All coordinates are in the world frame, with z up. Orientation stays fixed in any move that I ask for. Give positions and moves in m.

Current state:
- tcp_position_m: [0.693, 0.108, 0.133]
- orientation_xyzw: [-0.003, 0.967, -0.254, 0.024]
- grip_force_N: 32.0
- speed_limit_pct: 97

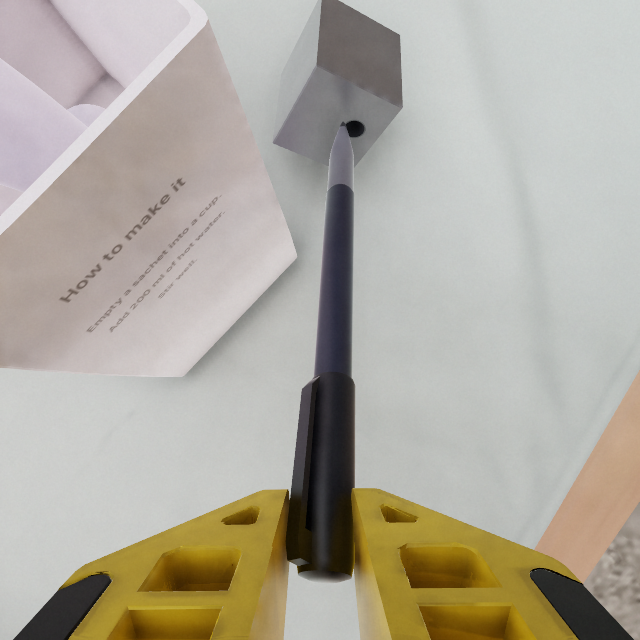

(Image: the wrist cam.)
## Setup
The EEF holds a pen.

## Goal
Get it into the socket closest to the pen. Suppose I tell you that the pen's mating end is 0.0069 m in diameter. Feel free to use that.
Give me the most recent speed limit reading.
97%
